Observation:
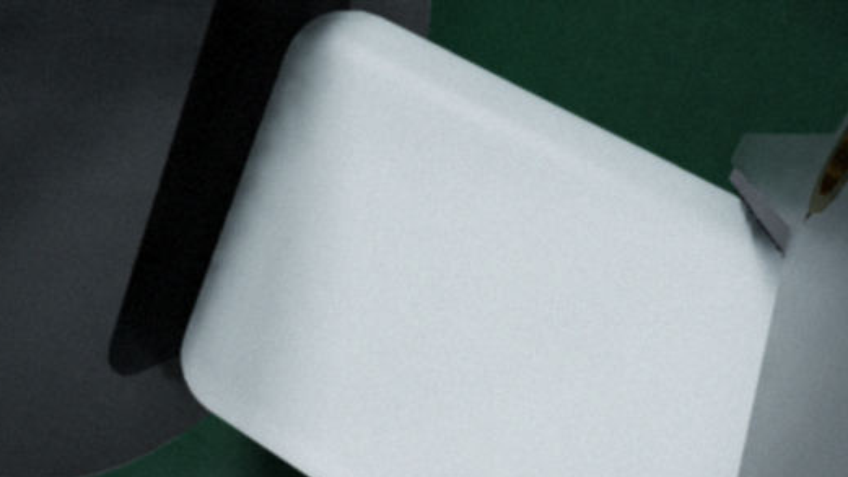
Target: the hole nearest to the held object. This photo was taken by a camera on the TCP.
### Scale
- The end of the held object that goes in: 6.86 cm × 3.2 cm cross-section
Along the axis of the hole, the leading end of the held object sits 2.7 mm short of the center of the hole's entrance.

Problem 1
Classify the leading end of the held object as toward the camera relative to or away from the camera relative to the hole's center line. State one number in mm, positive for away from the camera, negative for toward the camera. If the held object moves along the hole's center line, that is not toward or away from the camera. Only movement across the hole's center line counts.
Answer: 8.1

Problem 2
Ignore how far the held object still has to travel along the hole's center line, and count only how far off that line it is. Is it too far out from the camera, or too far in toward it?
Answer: Too far out from the camera, 8.1 mm.
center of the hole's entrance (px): (237, 171)

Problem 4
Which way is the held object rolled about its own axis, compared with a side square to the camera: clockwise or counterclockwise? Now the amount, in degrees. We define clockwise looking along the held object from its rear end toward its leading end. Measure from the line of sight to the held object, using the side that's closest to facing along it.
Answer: counterclockwise, 20°
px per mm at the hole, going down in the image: 6.3
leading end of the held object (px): (272, 194)

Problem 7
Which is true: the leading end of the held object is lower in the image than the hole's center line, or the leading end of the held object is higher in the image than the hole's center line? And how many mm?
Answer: lower, 0.5 mm

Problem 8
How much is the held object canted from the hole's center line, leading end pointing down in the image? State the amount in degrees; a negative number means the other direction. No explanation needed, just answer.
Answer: -1

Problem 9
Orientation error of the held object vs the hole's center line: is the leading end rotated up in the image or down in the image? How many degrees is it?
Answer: up, 1°
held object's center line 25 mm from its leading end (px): (395, 265)
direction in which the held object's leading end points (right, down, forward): [-0.85, -0.48, 0.22]
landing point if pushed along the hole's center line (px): (259, 187)
